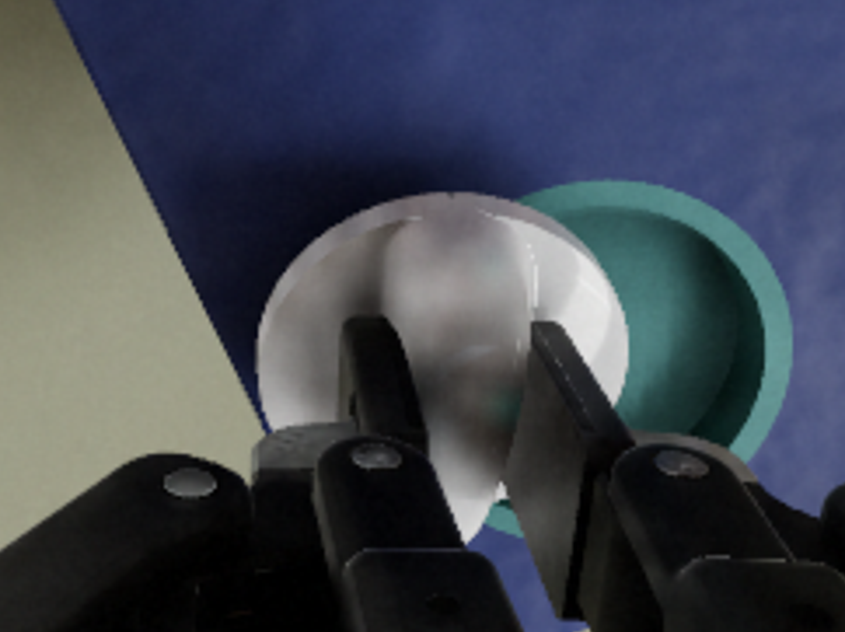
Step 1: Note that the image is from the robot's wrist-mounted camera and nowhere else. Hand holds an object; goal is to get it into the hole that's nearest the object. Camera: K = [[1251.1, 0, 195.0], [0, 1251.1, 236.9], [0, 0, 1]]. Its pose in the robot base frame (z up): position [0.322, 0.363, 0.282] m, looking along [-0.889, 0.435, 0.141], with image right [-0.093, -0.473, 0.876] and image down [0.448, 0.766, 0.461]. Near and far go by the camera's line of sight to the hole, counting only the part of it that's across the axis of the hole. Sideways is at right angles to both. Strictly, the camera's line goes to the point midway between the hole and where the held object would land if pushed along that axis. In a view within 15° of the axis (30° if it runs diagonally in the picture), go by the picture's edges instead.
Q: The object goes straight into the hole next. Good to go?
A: No. Swing the object's back end 5 degrees right and 9 degrees closer to the camera, pivoting on its leading end. Shift the object 18.1 mm right and 18.3 mm farther from the camera. Then guide it straight in.
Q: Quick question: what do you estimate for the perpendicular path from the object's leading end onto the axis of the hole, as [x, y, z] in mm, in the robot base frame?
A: [-0.8, -5.4, 25.2]
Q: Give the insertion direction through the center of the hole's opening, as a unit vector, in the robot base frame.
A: [-0.99, 0.14, 0.00]
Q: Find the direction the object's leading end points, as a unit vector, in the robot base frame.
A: [-1.00, -0.01, -0.10]
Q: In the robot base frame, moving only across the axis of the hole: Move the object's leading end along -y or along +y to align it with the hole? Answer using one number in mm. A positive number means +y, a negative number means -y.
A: -5.4
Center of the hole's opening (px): (588, 371)
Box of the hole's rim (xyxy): [415, 207, 765, 520]
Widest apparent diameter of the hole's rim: 356 px
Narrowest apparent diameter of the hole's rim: 308 px
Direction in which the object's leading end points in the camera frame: [0.01, -0.50, 0.87]
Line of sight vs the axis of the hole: 30 degrees
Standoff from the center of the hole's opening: 9.2 mm
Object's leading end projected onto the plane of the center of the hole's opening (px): (425, 324)
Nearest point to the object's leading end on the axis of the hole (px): (606, 399)
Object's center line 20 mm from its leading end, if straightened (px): (460, 416)
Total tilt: 11 degrees
